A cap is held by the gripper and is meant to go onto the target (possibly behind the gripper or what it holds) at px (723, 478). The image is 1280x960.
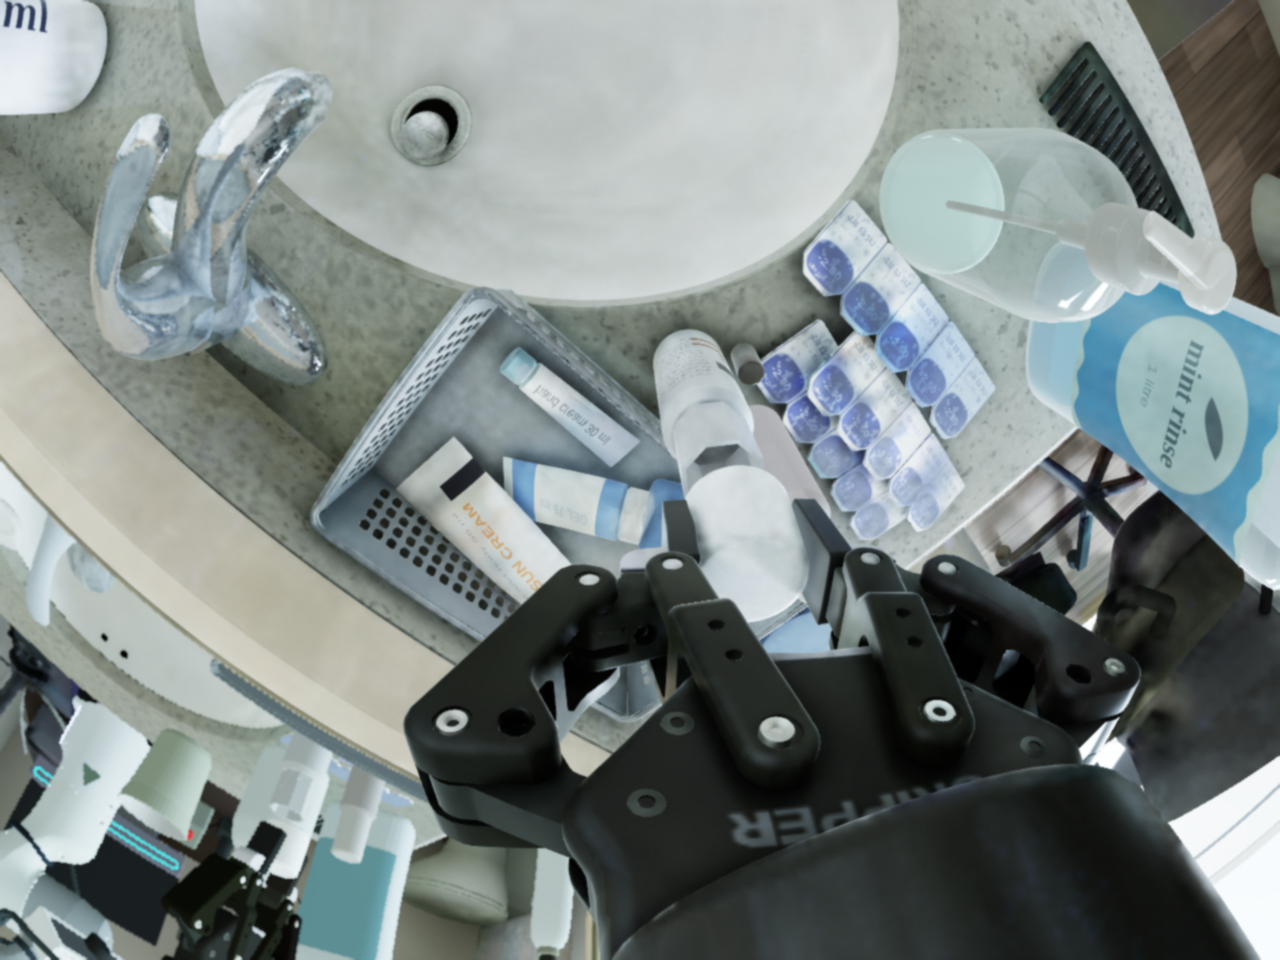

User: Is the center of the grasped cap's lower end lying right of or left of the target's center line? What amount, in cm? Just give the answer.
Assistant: 0.03 cm right
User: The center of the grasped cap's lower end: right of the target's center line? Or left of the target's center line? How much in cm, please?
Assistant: 0.03 cm right
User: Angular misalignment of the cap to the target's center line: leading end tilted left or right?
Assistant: Right
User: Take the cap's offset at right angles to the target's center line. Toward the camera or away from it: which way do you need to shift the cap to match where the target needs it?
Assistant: Toward
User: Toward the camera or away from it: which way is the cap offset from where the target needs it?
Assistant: Away
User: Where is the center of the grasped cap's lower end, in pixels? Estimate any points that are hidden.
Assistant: (735, 510)
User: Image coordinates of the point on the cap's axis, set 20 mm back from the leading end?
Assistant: (744, 549)
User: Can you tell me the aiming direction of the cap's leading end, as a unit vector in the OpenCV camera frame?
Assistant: [0.00, -0.51, 0.86]
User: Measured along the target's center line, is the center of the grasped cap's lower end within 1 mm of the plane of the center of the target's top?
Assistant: No
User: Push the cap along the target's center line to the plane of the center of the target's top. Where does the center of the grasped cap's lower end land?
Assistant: (728, 490)
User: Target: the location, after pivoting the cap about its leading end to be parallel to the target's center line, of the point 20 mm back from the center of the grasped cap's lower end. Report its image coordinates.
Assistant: (746, 548)
